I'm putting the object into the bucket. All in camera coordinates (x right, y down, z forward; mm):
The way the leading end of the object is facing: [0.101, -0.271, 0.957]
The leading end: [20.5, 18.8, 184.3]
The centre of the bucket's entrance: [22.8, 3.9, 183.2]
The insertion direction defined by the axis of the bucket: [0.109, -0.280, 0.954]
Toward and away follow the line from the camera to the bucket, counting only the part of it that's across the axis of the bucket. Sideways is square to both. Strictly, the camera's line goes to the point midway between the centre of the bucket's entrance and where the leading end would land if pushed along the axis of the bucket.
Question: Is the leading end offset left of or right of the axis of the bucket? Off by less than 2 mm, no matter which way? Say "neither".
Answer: Left

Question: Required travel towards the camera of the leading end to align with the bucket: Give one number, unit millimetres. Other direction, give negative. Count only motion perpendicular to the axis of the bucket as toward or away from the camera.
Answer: +14.5

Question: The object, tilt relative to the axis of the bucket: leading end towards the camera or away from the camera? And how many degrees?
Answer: 1° away
